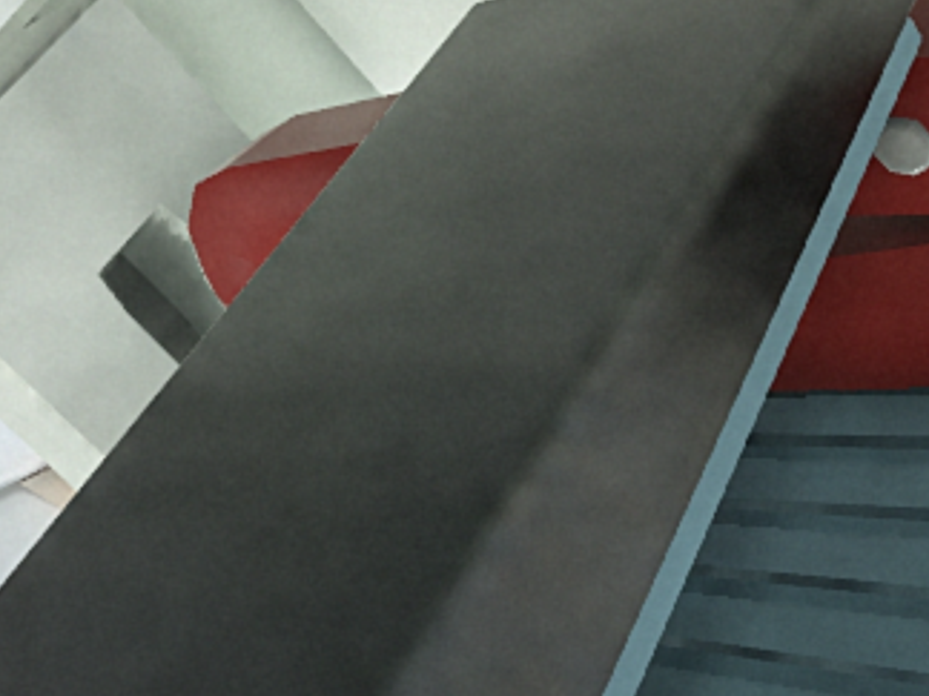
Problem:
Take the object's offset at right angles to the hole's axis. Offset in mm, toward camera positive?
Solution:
2 mm

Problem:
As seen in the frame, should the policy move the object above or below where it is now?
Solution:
Below

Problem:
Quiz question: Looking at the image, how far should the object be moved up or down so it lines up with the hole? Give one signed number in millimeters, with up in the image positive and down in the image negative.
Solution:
-5 mm

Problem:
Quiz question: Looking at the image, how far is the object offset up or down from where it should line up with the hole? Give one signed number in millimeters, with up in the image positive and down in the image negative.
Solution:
+5 mm

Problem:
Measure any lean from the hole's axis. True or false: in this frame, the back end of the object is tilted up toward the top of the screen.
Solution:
True

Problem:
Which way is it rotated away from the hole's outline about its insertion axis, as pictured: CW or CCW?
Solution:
CW

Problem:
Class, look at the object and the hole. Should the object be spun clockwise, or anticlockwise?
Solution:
anticlockwise

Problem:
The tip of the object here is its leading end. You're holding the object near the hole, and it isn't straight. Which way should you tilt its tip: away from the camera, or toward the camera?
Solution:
away
